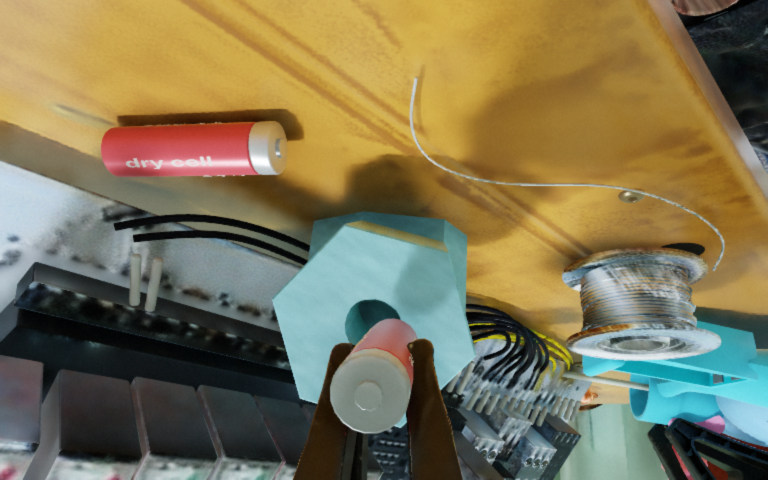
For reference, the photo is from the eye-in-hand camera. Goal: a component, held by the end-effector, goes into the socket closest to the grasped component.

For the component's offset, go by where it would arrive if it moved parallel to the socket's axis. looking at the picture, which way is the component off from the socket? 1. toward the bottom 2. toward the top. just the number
1
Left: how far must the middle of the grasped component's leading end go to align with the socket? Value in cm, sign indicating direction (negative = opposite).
0.6
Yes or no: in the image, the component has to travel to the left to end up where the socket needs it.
Yes
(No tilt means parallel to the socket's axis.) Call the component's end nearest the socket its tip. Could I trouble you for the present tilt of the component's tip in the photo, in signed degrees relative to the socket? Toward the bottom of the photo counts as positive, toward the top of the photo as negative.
+5°
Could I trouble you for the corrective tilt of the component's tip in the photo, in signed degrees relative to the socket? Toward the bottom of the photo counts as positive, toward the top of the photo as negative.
-5°
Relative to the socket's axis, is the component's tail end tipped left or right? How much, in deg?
Left, 1 deg
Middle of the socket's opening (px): (372, 327)
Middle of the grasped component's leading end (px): (392, 344)
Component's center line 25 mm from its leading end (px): (383, 363)
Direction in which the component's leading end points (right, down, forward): [0.10, 0.02, 0.99]
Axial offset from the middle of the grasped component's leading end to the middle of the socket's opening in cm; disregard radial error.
Unclear from nearly end-on: probably 0 to 1.3 cm. A side view would help.
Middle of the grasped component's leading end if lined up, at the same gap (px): (370, 331)
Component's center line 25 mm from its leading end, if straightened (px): (385, 373)
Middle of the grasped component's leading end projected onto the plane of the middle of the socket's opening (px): (393, 339)
